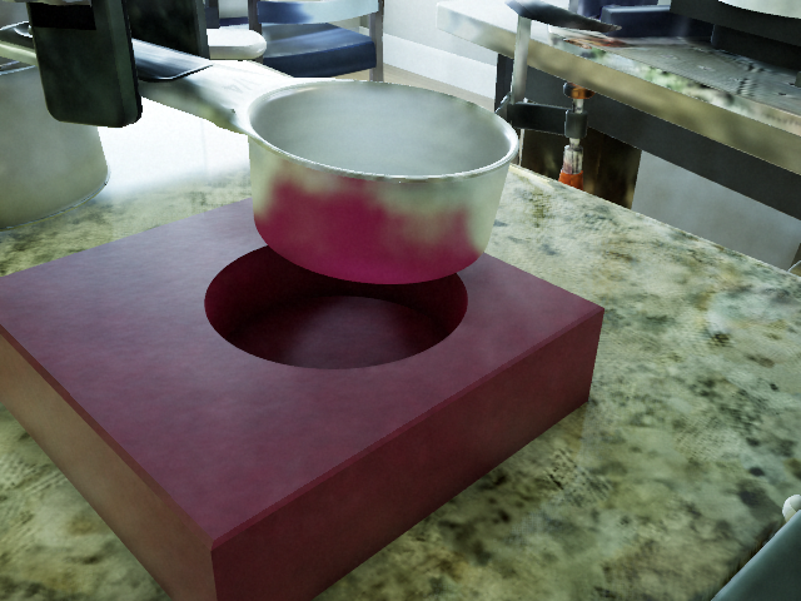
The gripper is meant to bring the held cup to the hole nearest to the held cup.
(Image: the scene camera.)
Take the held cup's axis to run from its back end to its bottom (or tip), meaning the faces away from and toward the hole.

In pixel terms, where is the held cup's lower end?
(372, 228)

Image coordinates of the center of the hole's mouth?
(337, 292)

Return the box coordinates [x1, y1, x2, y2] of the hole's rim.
[204, 234, 467, 369]

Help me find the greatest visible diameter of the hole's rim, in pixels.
263 px

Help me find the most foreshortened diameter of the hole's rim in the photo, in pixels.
134 px

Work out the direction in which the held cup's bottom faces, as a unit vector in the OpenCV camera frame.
[-0.10, 0.85, 0.52]

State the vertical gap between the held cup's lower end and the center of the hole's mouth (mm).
8.0 mm

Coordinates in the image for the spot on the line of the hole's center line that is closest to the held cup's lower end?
(337, 260)

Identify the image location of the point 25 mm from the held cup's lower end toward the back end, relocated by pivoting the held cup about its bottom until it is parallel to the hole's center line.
(373, 124)

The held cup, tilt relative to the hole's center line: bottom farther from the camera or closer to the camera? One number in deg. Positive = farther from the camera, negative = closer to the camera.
0.8

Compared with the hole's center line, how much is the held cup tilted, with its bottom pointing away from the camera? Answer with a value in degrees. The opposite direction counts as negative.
0.8

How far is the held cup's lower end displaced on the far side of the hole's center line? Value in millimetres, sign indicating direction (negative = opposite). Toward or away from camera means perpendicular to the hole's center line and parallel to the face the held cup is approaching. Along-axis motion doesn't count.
15.7

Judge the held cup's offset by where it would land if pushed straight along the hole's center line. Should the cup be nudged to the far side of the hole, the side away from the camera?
No
